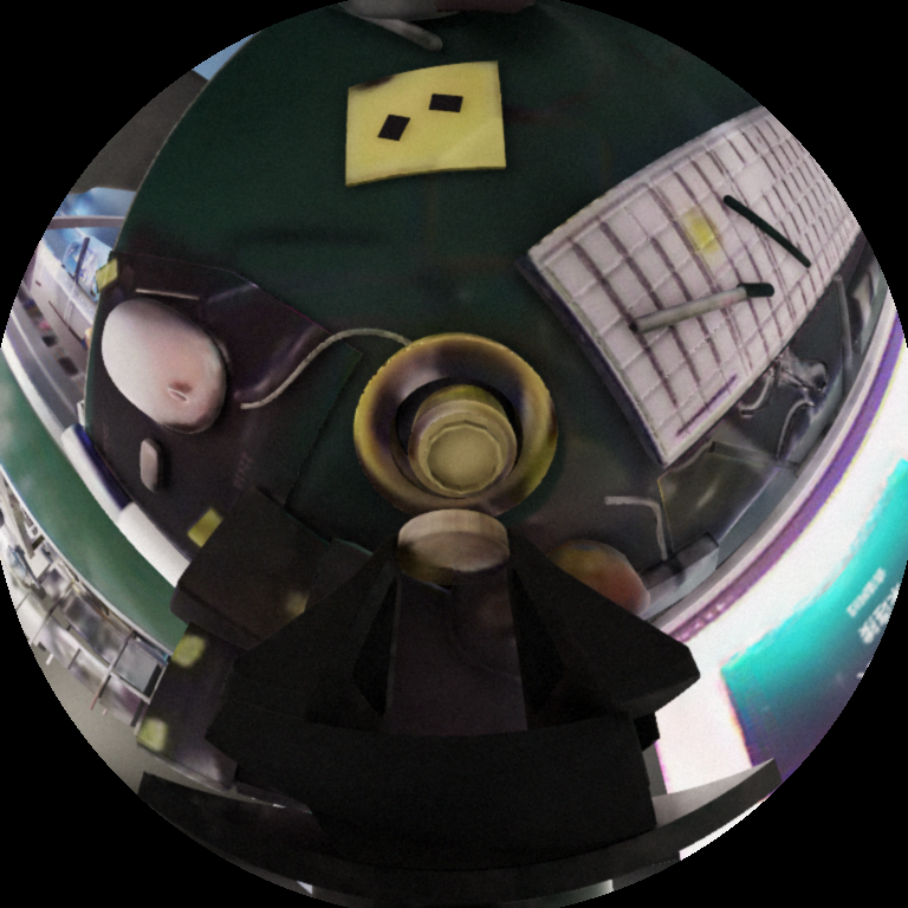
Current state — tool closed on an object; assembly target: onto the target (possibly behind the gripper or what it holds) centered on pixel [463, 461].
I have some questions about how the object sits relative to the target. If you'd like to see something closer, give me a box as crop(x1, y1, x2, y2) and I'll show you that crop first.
crop(280, 280, 580, 580)
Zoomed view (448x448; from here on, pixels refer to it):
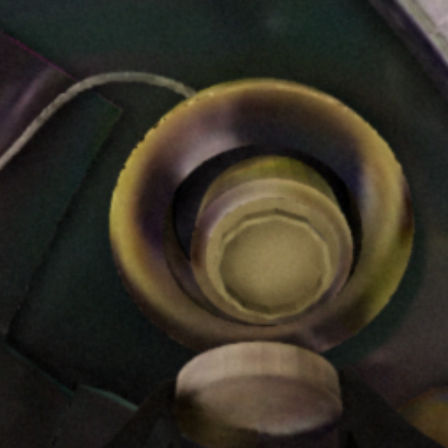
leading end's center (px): [257, 390]
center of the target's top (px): [273, 270]
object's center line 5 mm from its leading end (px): [258, 408]
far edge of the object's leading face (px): [260, 427]
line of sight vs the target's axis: 29°
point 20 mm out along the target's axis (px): [276, 307]
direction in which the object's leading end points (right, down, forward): [-0.02, -0.68, 0.74]
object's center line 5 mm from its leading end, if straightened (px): [257, 405]
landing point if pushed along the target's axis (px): [256, 312]
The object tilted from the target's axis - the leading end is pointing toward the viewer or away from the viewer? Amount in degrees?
toward, 15°
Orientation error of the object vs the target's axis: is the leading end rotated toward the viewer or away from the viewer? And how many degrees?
toward, 15°
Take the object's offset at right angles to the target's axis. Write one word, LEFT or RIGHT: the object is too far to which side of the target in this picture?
LEFT
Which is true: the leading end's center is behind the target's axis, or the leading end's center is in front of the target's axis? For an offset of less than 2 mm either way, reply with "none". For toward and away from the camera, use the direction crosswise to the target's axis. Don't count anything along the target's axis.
behind
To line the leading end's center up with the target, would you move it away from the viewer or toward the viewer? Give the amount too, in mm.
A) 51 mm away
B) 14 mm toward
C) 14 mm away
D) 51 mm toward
B
